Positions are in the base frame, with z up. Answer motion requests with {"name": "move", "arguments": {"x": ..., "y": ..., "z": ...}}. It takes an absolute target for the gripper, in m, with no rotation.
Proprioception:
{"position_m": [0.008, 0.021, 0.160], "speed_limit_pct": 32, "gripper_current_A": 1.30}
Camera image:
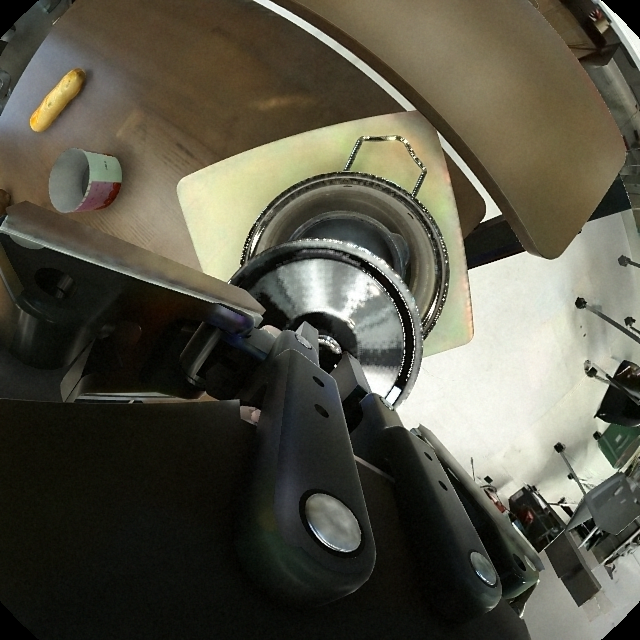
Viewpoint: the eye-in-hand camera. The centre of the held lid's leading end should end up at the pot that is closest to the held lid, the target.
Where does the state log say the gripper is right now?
[0.008, 0.021, 0.160]
